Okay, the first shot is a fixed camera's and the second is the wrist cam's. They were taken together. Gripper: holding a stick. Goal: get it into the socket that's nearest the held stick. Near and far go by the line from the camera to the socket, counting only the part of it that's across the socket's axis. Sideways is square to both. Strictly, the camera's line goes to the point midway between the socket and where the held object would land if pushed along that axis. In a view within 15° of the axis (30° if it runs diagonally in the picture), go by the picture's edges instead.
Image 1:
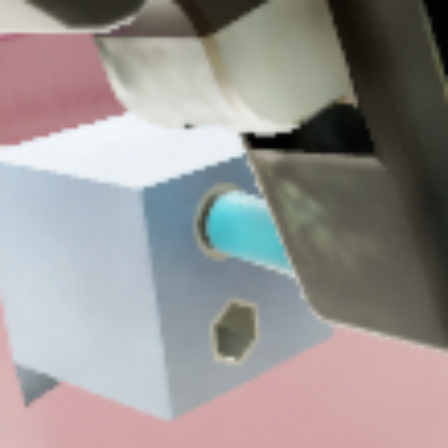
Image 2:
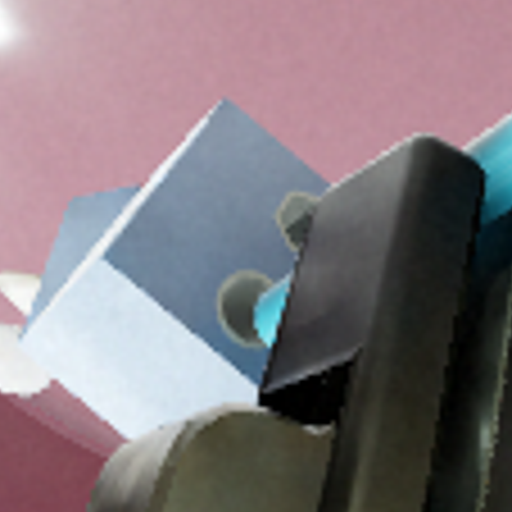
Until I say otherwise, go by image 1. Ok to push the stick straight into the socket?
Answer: Not yet. Tilt the stick's back end 4.0 degrees toward the top of the picture, pivoting on its leading end. Move the stick 3.0 mm away from the viewer. Then push it straight in.
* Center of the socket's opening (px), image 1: (222, 221)
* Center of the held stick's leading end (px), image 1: (226, 221)
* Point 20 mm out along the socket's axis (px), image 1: (345, 246)
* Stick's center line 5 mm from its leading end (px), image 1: (255, 230)
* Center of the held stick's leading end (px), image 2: (277, 322)
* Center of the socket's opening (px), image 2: (252, 309)
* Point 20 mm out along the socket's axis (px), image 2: (332, 247)
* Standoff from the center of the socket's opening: 3.7 mm
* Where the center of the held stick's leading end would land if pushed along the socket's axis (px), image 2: (263, 332)
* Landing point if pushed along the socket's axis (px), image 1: (205, 216)
